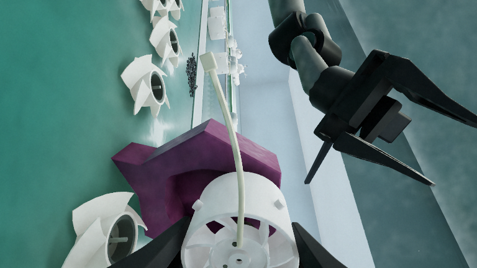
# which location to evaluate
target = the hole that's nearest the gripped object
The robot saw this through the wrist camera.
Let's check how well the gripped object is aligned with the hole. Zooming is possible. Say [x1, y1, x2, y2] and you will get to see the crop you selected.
[130, 8, 390, 268]
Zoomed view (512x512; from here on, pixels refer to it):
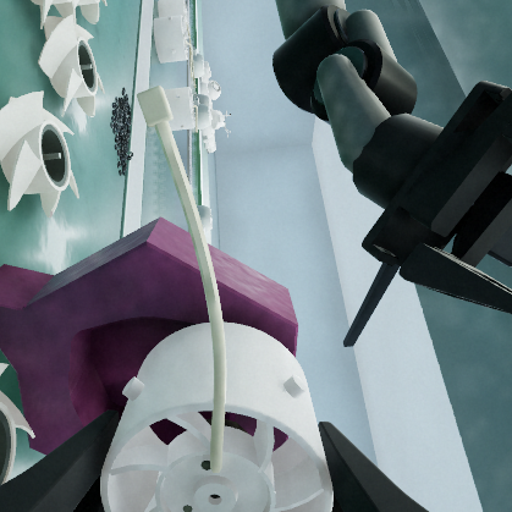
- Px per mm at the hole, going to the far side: 2.7
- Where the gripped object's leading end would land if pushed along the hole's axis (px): (221, 387)
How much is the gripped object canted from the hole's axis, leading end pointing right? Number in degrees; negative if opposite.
1
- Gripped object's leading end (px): (221, 399)
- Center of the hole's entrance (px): (153, 392)
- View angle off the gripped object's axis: 38°
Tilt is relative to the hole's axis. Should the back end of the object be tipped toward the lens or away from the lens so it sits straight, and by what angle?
Away from the lens, 2°
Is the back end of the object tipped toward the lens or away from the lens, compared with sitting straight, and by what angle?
Toward the lens, 2°
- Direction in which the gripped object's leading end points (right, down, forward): [0.06, -0.31, 0.95]
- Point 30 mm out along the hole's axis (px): (131, 475)
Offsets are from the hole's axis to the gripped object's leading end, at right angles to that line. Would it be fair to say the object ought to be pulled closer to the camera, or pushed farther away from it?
pushed
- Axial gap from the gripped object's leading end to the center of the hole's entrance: 0.0054 m
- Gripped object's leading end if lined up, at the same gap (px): (150, 404)
